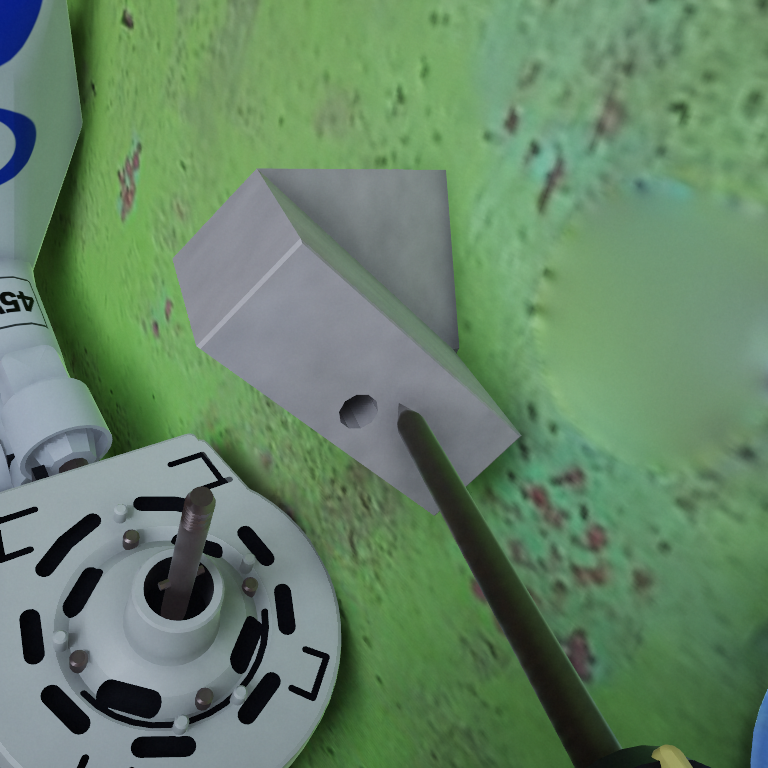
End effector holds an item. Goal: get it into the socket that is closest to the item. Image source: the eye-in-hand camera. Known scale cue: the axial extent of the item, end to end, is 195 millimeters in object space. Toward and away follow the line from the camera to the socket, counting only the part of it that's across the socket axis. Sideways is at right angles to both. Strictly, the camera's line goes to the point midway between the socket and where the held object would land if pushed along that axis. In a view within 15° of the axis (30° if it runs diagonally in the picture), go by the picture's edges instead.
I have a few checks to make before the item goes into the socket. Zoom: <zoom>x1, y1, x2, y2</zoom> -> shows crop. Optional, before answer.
<zoom>270, 330, 470, 530</zoom>
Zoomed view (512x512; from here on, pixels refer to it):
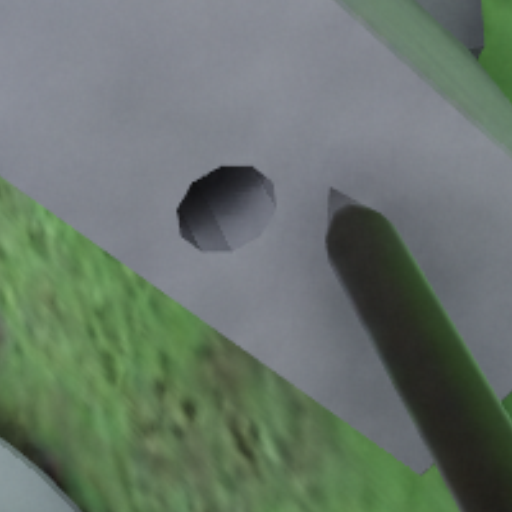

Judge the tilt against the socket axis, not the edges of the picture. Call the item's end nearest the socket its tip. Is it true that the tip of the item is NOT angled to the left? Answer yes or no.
yes

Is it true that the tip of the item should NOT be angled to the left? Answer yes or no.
no

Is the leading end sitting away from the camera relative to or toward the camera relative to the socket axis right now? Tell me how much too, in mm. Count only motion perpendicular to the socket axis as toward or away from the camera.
0 mm

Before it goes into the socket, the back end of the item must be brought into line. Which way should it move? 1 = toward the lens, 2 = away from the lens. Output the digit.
2

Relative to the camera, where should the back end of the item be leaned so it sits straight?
Away from the camera

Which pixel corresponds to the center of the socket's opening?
(227, 209)

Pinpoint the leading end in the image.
(329, 186)

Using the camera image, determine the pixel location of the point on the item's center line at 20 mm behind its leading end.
(397, 308)

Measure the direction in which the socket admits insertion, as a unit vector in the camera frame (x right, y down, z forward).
[-0.31, -0.51, 0.80]

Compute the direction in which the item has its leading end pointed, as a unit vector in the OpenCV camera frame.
[-0.24, -0.44, 0.87]

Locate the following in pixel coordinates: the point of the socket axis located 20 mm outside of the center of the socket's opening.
(300, 347)

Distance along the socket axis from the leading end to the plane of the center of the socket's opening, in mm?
5 mm

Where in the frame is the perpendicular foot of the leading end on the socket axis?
(243, 239)

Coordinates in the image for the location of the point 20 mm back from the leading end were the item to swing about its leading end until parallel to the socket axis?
(414, 325)

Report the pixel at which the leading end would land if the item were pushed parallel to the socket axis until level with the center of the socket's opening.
(311, 158)
